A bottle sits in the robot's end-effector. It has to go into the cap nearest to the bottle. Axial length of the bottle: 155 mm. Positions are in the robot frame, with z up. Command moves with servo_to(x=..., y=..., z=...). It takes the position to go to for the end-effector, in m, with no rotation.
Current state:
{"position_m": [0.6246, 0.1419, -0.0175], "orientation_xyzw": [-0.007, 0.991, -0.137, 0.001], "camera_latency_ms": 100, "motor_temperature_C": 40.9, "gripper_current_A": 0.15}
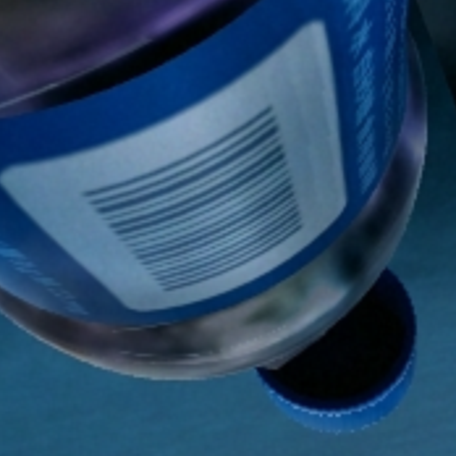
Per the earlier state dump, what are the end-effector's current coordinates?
[0.6246, 0.1419, -0.0175]

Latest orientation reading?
[-0.007, 0.991, -0.137, 0.001]
